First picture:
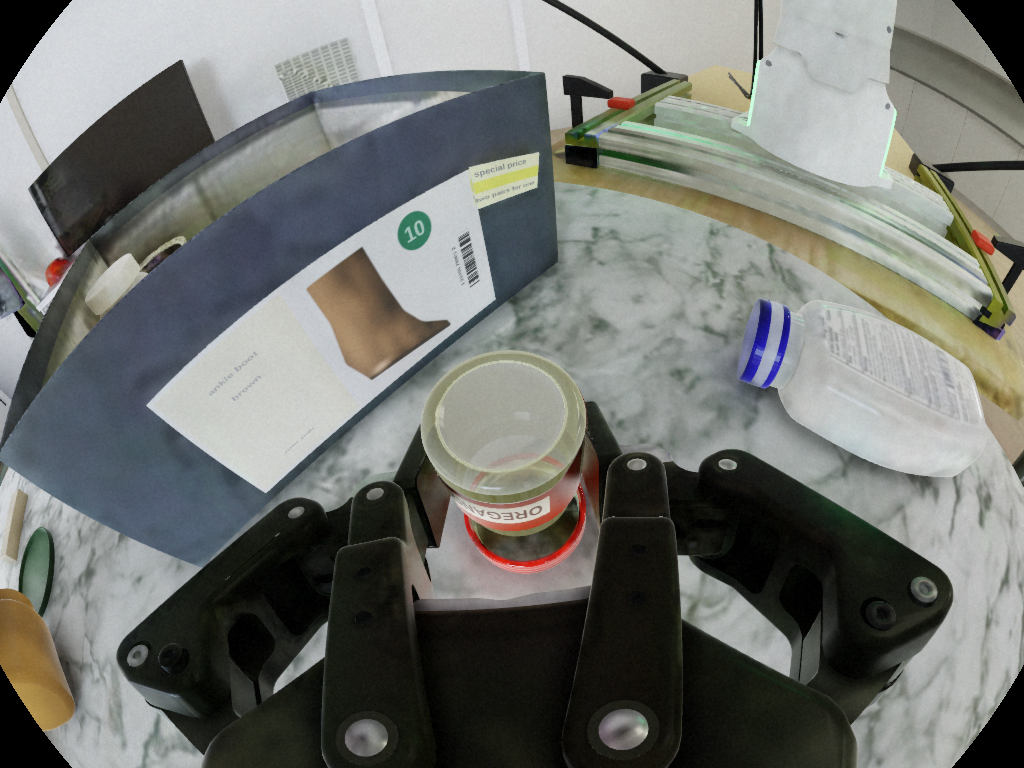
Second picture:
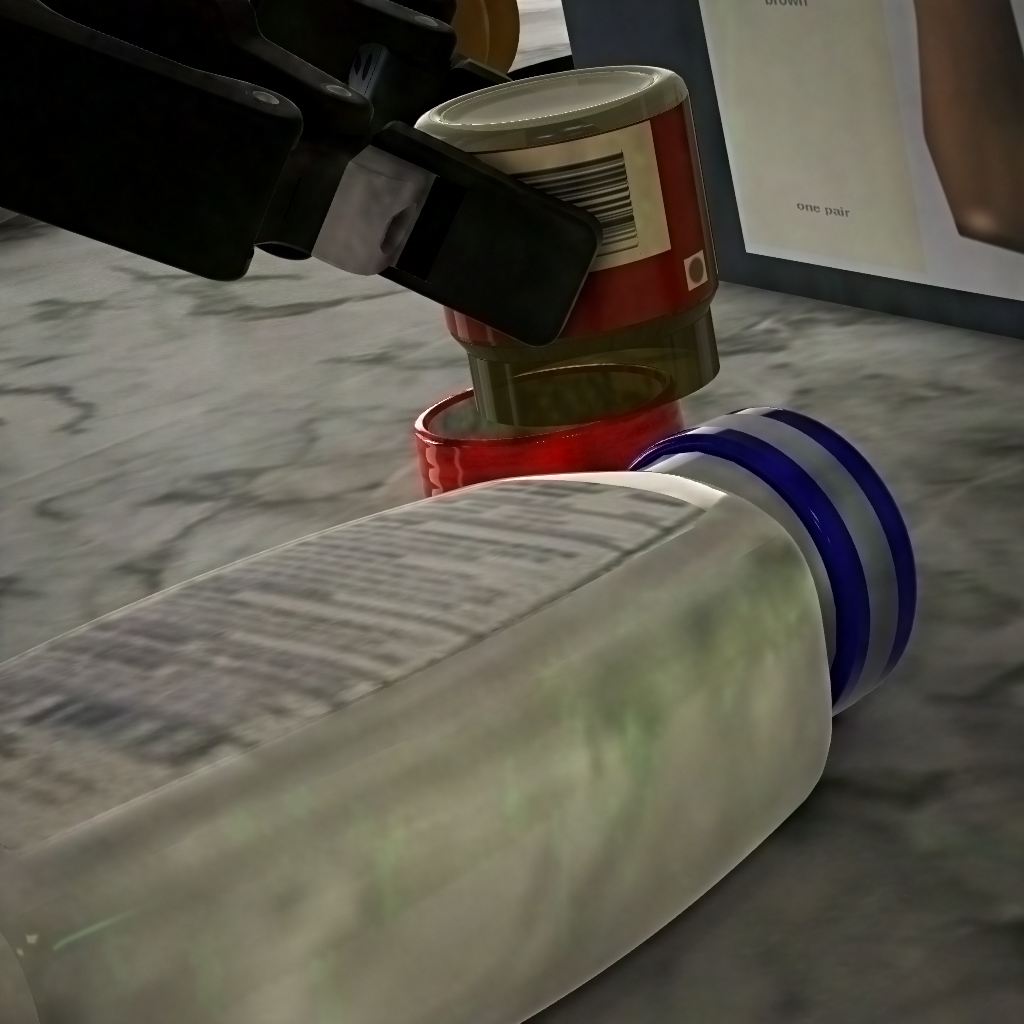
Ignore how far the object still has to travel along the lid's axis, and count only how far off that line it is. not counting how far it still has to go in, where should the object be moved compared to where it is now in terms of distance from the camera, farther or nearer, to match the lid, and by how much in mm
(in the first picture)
nearer, 9.1 mm
